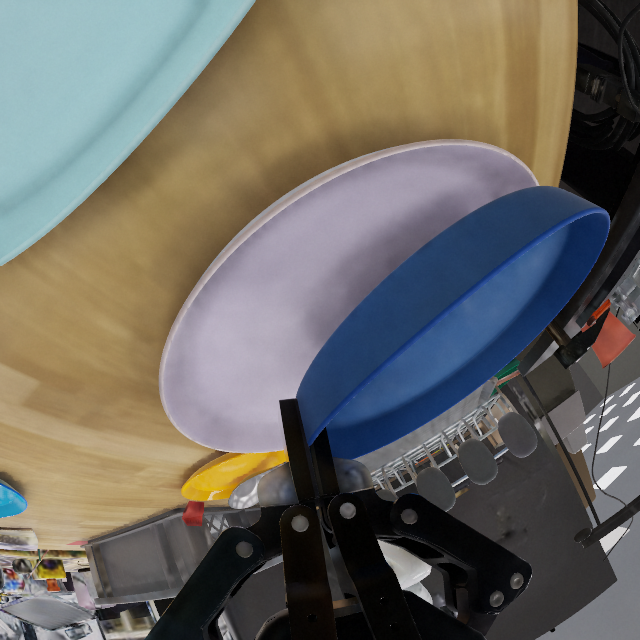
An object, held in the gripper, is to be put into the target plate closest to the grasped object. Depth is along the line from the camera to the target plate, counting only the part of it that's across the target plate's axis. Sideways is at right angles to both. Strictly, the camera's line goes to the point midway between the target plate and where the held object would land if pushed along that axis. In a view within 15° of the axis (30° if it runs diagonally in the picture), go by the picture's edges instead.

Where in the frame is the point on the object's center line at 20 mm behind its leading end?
(474, 361)
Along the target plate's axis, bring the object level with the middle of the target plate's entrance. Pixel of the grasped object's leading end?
(431, 306)
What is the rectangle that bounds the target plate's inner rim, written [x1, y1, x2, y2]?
[163, 146, 542, 450]
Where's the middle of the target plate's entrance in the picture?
(388, 351)
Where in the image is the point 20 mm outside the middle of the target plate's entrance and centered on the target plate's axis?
(406, 379)
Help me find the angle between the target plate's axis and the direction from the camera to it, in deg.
67.6°
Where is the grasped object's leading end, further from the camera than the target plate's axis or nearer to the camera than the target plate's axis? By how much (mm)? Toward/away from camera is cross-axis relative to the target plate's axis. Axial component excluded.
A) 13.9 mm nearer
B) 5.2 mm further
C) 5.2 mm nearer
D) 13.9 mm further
A
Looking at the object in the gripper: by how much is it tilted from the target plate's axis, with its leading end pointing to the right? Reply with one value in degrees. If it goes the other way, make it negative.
-0.8
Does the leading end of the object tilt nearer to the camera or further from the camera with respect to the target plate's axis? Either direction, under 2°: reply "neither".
nearer
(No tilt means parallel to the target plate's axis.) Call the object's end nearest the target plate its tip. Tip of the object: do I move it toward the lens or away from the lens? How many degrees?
Away from the lens, 2.6°
